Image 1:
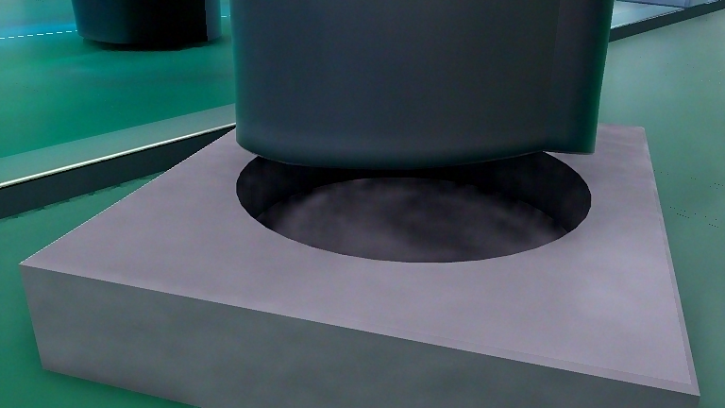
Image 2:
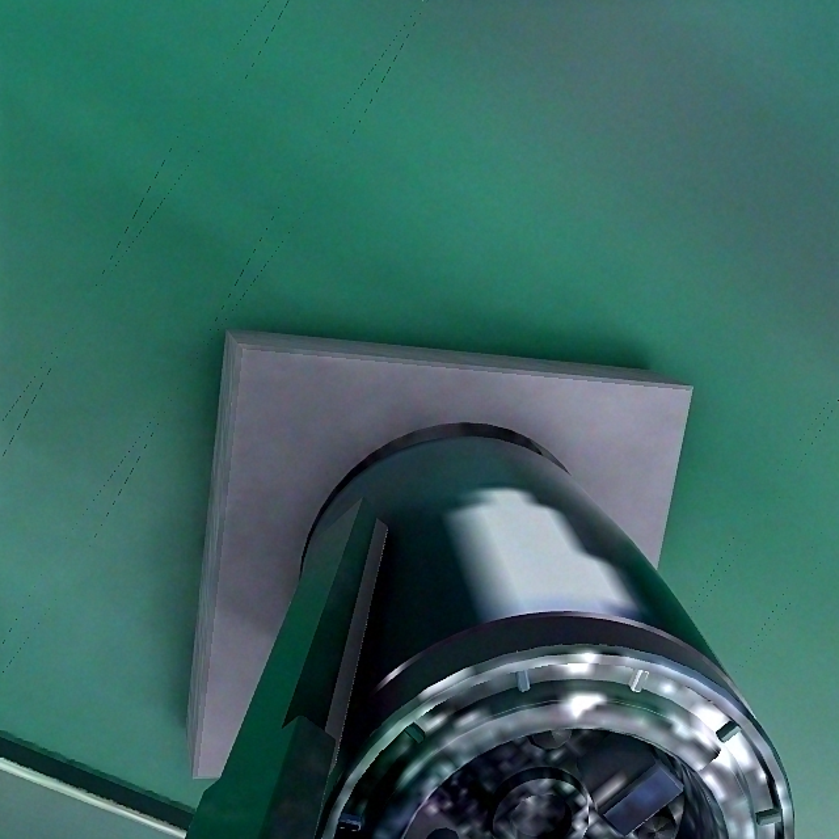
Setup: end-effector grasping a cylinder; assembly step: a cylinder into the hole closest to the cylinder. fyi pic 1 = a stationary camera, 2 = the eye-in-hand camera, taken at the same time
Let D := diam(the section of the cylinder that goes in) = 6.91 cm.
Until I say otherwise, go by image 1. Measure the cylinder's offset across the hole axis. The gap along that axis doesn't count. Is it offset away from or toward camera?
Away
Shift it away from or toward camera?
Toward
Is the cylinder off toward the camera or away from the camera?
away from the camera
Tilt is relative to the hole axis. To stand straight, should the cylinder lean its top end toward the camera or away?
toward
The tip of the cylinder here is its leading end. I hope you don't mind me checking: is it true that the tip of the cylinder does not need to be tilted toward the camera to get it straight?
Yes
